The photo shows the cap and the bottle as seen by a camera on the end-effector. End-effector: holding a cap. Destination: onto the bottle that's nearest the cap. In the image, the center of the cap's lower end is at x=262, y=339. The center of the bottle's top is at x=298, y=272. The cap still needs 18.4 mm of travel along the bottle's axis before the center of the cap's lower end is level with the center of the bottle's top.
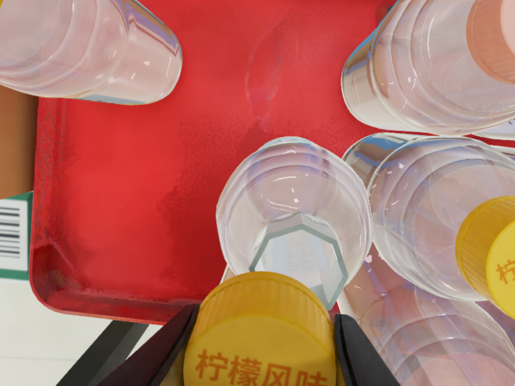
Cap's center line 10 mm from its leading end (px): x=260, y=365
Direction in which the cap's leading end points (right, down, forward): [0.06, -0.10, 0.99]
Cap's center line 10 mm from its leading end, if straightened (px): x=260, y=364
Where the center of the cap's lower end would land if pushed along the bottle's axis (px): x=266, y=305
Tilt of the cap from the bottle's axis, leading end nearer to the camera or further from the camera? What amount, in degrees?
2° nearer
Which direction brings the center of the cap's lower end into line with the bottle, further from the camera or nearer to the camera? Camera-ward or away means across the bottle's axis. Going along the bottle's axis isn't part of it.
Nearer
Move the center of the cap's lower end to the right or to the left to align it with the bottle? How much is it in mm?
8.4 mm right
